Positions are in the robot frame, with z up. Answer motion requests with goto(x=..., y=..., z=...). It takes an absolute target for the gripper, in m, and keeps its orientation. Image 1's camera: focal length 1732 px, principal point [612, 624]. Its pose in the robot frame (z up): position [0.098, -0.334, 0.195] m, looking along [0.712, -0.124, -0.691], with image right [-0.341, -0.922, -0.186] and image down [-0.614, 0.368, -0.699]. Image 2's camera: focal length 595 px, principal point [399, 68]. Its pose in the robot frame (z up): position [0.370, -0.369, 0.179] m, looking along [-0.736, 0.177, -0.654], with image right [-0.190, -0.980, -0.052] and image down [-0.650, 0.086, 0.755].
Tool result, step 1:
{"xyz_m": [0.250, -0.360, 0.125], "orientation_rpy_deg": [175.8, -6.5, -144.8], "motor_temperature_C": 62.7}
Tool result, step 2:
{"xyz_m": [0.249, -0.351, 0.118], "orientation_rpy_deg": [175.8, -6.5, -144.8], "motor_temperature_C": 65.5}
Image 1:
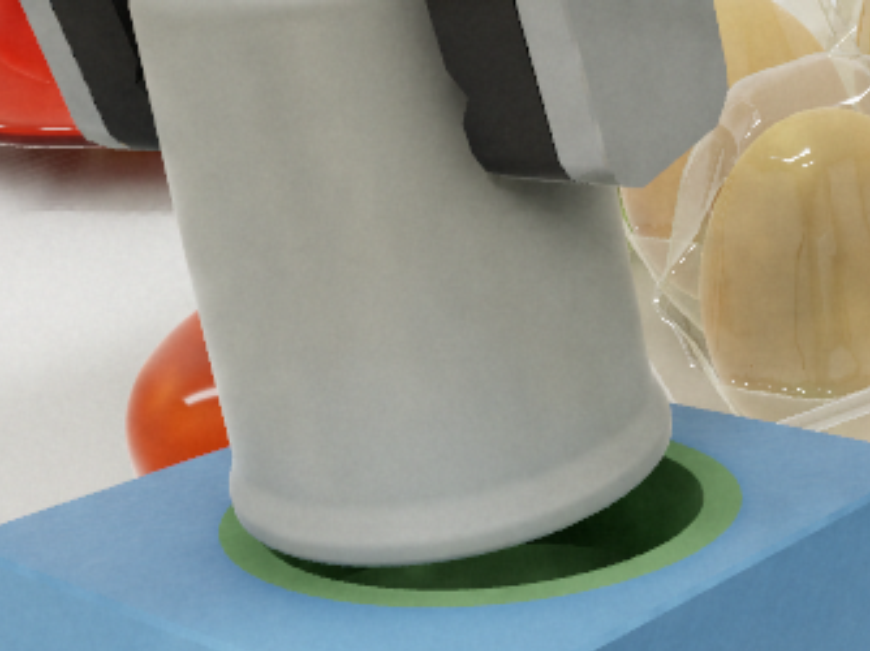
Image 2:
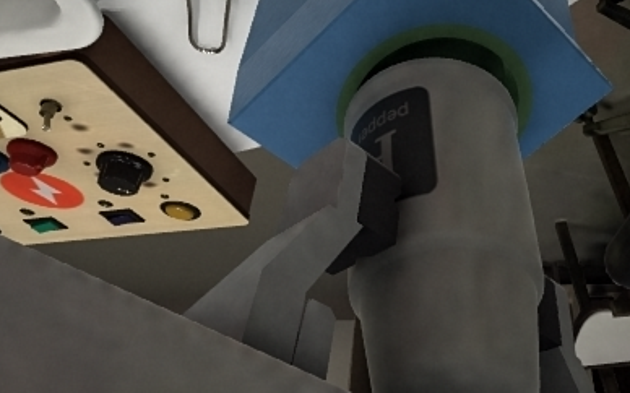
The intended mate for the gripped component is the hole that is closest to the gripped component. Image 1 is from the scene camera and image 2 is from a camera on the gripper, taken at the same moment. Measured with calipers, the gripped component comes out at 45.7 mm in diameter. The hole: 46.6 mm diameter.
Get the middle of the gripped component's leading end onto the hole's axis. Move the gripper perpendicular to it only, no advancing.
goto(x=0.249, y=-0.354, z=0.117)
